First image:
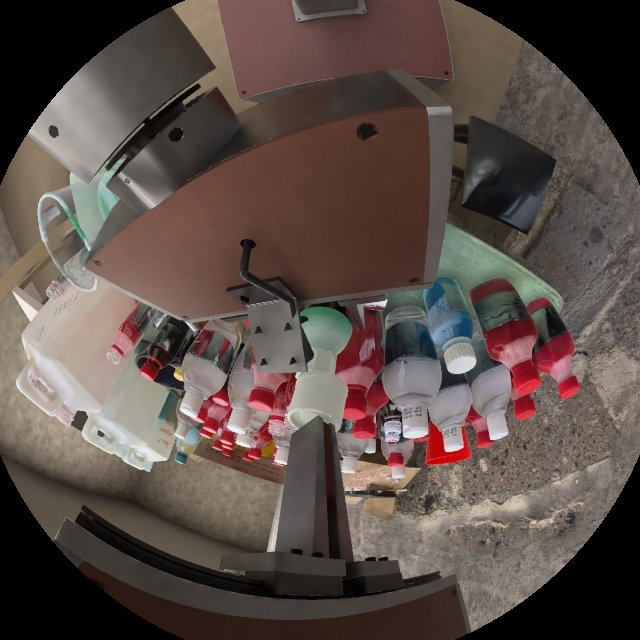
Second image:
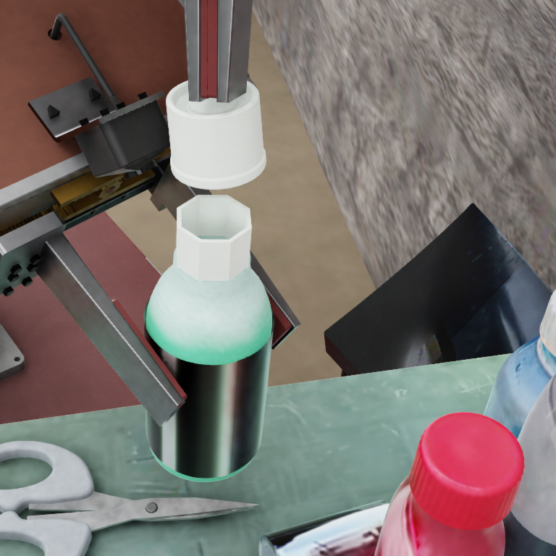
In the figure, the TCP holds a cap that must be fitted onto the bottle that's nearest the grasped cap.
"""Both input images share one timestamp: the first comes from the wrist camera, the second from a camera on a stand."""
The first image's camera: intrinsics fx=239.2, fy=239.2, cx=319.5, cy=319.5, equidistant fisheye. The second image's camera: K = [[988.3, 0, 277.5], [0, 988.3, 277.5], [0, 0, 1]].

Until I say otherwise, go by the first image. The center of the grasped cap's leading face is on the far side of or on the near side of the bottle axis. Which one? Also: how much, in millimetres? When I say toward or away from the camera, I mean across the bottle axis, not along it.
12 mm to the near side
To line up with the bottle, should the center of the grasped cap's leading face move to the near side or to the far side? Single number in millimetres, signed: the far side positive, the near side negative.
12
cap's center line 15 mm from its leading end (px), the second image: [215, 126]
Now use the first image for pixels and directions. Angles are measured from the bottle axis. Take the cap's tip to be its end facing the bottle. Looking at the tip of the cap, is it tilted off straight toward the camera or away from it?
Away
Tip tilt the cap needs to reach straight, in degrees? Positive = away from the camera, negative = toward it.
-8°
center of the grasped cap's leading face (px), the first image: [322, 386]
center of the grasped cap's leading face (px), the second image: [218, 167]
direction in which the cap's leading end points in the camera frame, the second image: [0.04, 0.80, 0.60]
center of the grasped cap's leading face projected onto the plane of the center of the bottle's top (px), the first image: [324, 371]
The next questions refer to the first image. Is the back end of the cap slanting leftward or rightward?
It slants leftward.
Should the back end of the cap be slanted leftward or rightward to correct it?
It should be slanted rightward.
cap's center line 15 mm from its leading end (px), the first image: [317, 406]
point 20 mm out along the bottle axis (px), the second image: [215, 168]
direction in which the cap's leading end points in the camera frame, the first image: [0.19, -0.59, 0.79]
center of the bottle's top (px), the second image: [213, 217]
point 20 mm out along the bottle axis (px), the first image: [309, 406]
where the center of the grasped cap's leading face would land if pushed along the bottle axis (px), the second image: [217, 192]
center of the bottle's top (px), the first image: [314, 379]
